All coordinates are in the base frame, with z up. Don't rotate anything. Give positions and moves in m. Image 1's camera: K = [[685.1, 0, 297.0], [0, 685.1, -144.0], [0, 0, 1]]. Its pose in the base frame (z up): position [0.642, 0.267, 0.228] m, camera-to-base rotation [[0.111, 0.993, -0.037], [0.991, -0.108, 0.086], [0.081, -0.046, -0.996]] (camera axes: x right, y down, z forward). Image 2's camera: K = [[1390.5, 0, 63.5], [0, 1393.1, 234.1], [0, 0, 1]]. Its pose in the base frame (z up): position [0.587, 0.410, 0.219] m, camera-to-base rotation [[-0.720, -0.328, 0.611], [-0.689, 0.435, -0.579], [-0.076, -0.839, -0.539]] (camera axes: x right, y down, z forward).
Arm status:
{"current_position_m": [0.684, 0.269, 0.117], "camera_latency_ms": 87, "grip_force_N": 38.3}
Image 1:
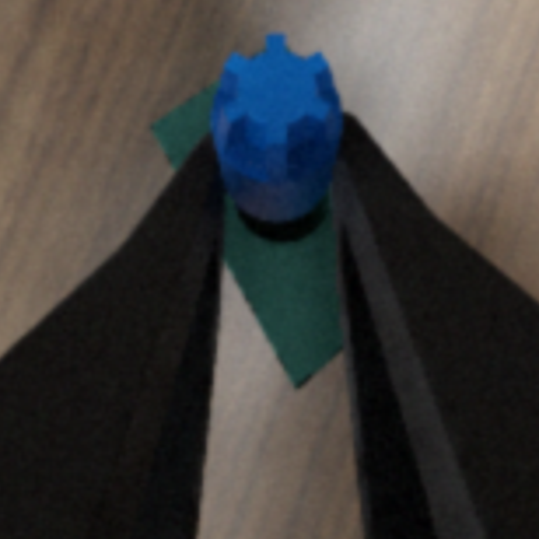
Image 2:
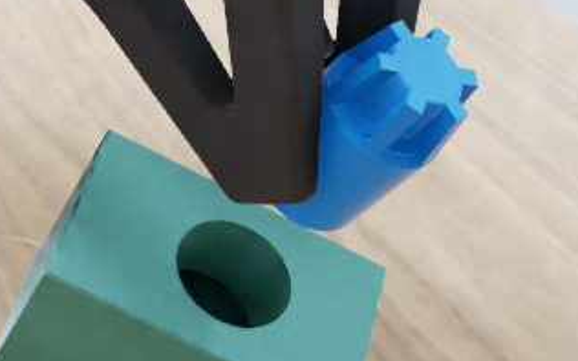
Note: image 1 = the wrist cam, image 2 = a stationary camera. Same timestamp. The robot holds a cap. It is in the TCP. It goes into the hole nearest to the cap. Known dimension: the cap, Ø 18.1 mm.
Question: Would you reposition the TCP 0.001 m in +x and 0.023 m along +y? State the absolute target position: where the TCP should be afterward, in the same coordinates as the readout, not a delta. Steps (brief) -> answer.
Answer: Now at [0.684, 0.269, 0.117]
Move by [0.001, 0.023, 0.000]
x: 0.684 + 0.001 = 0.685
y: 0.269 + 0.023 = 0.292
z: 0.117 + 0.000 = 0.117
Final answer: [0.685, 0.292, 0.117]

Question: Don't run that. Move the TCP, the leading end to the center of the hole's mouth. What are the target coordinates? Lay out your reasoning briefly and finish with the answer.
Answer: Now at [0.684, 0.269, 0.117]
Move by [0.013, 0.001, -0.022]
x: 0.684 + 0.013 = 0.697
y: 0.269 + 0.001 = 0.270
z: 0.117 - 0.022 = 0.095
Final answer: [0.697, 0.270, 0.095]
